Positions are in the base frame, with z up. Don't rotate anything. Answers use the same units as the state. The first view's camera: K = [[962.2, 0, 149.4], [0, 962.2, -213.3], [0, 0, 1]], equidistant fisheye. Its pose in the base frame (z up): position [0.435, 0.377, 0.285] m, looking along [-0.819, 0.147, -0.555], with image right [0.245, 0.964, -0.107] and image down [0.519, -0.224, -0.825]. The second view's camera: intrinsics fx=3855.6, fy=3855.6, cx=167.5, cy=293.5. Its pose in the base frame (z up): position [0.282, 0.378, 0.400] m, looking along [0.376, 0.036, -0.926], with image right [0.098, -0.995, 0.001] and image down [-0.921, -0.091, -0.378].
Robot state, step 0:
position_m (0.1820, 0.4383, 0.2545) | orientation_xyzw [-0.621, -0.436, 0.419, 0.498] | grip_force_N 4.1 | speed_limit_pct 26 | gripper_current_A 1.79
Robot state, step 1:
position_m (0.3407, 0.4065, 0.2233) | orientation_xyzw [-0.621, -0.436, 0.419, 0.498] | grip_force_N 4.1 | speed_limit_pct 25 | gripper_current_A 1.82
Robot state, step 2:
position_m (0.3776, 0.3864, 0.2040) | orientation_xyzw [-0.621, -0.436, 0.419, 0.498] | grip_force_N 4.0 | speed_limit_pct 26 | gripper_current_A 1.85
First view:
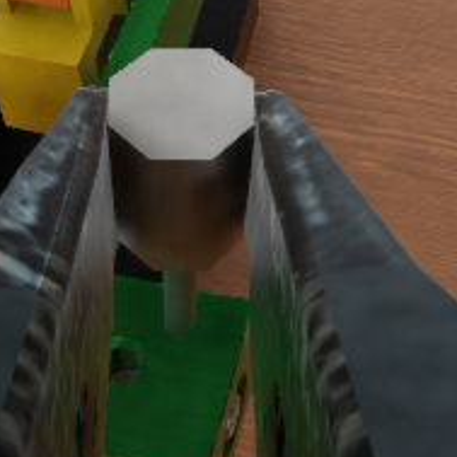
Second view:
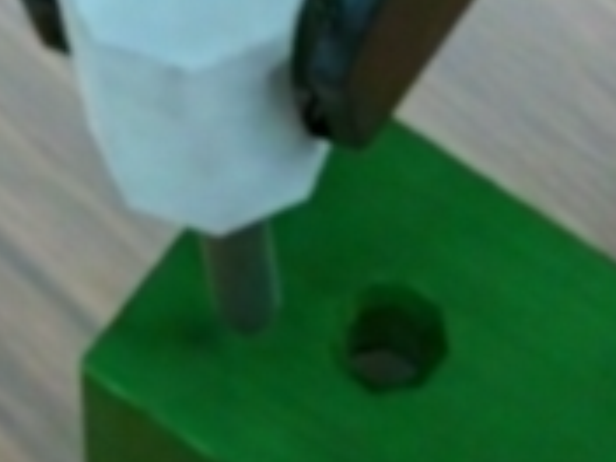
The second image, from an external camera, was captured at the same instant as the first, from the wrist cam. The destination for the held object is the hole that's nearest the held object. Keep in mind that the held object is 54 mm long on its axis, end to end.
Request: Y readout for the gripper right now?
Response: 0.3864 m

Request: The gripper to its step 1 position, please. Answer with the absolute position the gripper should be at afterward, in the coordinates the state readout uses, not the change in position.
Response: (0.3407, 0.4065, 0.2233)
